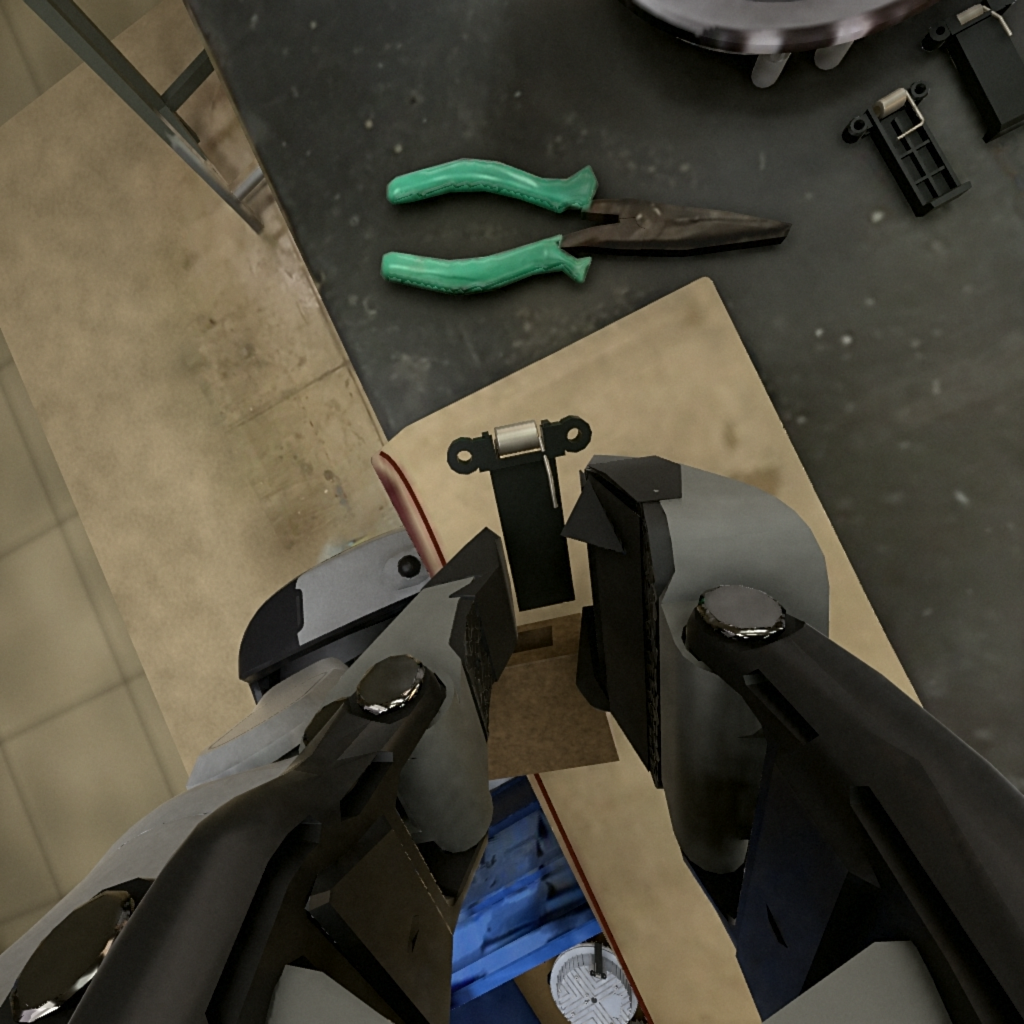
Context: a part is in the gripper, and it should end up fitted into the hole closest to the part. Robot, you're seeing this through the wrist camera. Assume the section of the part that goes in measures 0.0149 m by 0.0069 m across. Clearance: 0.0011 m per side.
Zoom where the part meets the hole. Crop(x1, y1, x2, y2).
crop(400, 430, 750, 780)
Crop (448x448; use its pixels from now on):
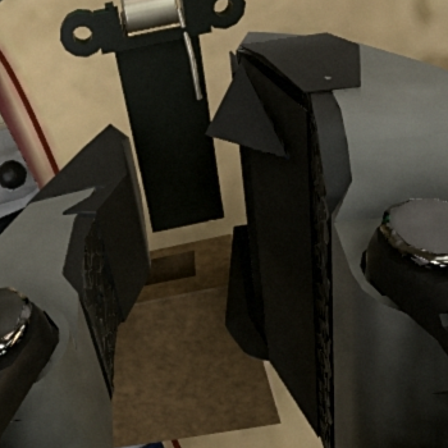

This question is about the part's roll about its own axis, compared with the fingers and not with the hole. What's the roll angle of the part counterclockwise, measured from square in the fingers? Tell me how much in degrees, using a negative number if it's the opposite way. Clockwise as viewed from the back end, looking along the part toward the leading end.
+7

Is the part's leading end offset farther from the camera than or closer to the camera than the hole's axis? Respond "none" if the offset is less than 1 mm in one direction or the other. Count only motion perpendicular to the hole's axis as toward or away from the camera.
closer

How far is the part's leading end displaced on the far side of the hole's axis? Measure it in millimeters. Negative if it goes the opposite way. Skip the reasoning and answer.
-7.7

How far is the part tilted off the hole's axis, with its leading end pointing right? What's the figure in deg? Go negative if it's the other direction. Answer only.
-6

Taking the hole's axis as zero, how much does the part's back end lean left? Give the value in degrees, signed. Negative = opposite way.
-6

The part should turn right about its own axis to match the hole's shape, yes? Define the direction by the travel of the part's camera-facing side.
no

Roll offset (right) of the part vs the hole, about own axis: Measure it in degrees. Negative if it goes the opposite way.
+8

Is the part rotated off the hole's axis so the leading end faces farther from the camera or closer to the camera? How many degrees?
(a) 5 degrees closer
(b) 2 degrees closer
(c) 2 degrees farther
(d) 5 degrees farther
d

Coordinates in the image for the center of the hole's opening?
(159, 269)

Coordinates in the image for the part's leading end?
(186, 220)

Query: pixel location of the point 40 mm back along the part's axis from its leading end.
(154, 40)

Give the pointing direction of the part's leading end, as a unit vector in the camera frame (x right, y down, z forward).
[0.18, 0.89, 0.41]

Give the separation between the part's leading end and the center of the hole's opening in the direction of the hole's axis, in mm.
15.2 mm

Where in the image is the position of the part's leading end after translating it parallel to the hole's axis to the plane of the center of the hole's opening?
(204, 277)

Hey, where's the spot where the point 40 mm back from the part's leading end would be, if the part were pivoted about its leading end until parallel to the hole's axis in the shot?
(129, 41)
